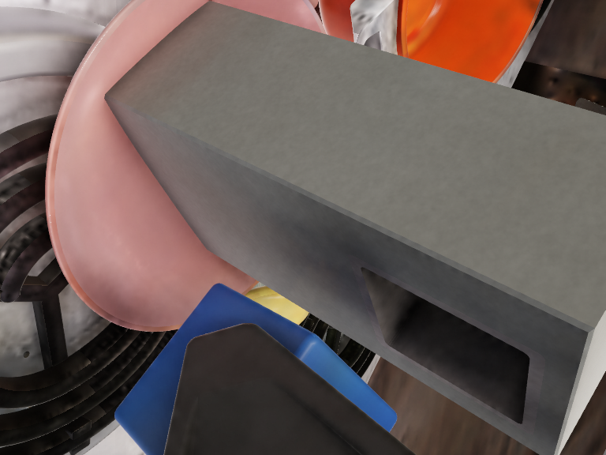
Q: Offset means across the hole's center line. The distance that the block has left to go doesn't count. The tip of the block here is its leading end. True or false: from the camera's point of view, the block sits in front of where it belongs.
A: True
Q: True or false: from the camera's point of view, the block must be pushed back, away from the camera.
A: True
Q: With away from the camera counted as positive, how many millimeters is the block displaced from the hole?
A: -2.3 mm
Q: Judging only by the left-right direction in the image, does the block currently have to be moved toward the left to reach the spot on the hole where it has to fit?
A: No
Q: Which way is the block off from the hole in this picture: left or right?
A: left
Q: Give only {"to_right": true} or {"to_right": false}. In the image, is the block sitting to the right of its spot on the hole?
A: {"to_right": false}
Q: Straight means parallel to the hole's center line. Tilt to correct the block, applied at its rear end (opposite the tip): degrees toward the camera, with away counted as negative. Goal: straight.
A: 4.7°
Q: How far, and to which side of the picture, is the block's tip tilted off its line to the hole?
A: 2.1° to the left
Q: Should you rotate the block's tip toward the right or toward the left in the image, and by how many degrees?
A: Toward the right, 2.1°
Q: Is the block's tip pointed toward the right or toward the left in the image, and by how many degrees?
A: Toward the left, 2.1°
